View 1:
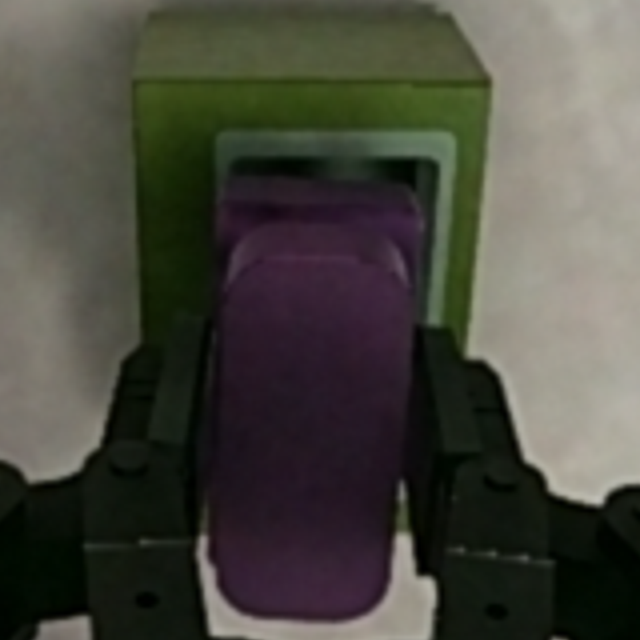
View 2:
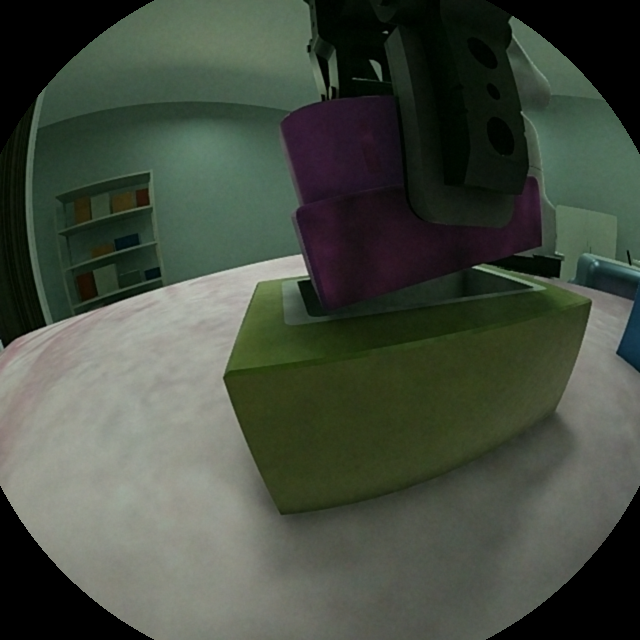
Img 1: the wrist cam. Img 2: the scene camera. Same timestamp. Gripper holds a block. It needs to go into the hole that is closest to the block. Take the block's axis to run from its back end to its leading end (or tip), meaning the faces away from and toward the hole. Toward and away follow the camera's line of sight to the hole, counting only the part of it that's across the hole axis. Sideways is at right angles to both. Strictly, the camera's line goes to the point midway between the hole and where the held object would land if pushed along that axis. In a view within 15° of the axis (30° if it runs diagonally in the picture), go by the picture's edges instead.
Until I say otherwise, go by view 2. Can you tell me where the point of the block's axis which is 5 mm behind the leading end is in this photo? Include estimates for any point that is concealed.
(427, 236)

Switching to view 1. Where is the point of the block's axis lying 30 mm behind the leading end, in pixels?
(310, 432)

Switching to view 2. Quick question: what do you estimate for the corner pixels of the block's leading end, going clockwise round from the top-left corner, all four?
(307, 273), (475, 230), (544, 245), (324, 313)

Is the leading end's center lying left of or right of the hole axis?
Right

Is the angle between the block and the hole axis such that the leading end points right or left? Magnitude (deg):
Right, 8 deg

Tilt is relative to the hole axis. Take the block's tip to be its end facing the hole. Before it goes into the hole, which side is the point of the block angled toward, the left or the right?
It's angled toward the right.

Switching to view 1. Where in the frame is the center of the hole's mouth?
(328, 333)

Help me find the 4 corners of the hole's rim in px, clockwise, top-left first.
(229, 156), (441, 157), (411, 481), (228, 483)

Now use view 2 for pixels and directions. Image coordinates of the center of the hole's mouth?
(420, 281)

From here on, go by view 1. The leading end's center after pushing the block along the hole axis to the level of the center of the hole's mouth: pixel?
(305, 335)

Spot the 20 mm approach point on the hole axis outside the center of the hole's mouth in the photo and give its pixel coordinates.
(337, 396)

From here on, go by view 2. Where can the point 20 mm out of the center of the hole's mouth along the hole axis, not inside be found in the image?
(418, 209)

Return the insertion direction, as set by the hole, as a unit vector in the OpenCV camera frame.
[0.09, 0.93, 0.36]

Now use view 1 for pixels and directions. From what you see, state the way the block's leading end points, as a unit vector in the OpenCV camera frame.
[0.04, -0.23, 0.97]

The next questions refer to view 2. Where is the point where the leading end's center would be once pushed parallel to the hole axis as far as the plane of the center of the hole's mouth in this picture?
(429, 284)

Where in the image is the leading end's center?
(429, 255)

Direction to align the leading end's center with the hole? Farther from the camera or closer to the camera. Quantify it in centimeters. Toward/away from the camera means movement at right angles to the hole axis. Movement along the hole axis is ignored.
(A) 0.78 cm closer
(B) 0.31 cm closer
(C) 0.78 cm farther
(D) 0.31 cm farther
D

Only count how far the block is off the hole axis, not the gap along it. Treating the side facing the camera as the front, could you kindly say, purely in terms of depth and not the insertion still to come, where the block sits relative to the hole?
In front of it

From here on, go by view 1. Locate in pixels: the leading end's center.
(308, 359)

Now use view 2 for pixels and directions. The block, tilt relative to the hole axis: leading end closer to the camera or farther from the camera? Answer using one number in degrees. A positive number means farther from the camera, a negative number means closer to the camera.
+9

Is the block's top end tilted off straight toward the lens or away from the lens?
Toward the lens, 9 degrees.

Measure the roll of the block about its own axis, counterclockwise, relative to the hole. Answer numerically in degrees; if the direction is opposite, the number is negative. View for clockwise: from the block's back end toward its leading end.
-1

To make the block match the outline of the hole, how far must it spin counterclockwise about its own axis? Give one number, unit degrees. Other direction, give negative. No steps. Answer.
+1

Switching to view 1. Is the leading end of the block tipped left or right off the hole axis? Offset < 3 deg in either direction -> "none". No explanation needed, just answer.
none

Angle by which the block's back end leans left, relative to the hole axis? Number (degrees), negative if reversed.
+1
